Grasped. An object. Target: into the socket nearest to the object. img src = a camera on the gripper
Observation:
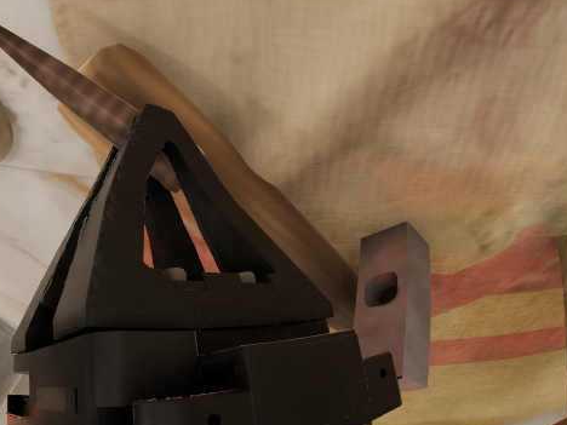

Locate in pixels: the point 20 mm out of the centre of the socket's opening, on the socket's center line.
[360, 273]
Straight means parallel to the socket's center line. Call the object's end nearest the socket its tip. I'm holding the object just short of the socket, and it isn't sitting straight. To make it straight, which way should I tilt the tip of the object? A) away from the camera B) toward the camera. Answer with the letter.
A
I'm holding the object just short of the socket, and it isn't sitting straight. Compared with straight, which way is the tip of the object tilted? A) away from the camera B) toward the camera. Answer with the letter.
B
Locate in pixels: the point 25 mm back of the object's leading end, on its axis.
[131, 131]
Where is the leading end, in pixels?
[189, 173]
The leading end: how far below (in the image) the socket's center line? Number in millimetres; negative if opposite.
+10.7
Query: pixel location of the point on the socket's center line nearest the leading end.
[208, 149]
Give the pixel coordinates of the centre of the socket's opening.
[380, 289]
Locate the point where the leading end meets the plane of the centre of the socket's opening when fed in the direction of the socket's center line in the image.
[367, 307]
